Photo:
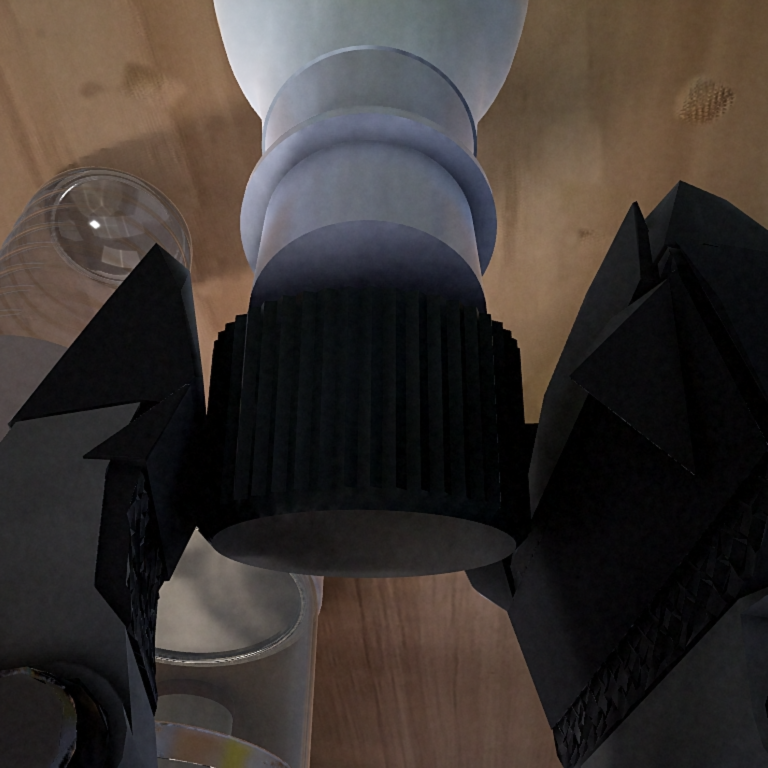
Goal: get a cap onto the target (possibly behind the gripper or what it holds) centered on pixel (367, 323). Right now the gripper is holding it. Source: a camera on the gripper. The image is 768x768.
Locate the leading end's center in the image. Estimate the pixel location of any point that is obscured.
(367, 362)
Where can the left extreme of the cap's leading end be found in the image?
(214, 360)
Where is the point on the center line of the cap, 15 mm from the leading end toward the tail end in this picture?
(365, 503)
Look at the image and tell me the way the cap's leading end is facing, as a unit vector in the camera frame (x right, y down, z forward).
[0.00, -0.92, 0.40]
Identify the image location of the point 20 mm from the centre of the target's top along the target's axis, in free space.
(366, 457)
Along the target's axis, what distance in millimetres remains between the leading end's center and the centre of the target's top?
6.6 mm
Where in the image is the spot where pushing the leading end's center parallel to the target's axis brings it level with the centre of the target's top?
(367, 322)
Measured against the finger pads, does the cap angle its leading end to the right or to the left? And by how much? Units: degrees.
0°
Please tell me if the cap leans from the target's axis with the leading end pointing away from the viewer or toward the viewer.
Toward
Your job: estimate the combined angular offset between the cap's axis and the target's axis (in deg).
25°
